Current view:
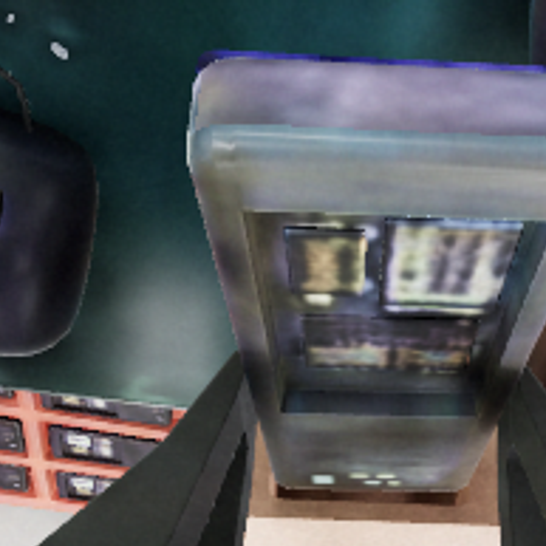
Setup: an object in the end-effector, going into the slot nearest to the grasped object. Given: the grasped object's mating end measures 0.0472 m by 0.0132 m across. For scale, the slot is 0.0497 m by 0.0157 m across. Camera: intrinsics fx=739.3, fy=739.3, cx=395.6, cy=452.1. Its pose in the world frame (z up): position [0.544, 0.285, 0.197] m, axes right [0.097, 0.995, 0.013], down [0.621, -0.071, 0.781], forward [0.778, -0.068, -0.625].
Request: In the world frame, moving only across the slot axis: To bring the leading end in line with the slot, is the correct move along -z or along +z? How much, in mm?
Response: 0 mm
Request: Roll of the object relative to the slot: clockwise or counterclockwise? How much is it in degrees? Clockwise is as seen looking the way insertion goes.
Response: Counterclockwise, 1°
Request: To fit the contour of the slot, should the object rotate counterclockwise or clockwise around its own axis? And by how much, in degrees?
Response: Clockwise, 1°
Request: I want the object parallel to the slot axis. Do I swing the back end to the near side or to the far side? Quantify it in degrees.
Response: Far side, 17°
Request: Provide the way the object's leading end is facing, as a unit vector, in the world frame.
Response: [0.94, -0.15, -0.30]
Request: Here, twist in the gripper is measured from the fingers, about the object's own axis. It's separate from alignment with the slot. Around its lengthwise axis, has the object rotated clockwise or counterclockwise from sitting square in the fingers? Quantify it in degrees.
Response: Counterclockwise, 1°
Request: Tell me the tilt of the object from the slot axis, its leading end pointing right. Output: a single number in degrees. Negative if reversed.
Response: 0
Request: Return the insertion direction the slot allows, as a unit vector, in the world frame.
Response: [0.98, -0.19, 0.00]
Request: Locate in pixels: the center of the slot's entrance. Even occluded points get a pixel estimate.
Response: (370, 476)
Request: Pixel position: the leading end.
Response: (371, 468)
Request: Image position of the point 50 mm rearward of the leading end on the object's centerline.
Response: (380, 375)
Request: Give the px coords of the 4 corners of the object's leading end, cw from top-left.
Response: (283, 444), (459, 447), (461, 493), (280, 490)
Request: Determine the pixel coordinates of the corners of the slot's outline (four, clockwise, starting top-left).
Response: (273, 448), (466, 456), (471, 506), (267, 498)
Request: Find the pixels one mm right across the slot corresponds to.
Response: 4.0
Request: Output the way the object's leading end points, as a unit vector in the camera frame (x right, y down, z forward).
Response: [-0.06, 0.36, 0.93]
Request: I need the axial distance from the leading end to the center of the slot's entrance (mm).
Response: 3 mm
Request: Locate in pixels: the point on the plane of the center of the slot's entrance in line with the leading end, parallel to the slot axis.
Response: (370, 477)
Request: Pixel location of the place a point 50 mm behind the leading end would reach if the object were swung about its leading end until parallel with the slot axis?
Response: (390, 312)
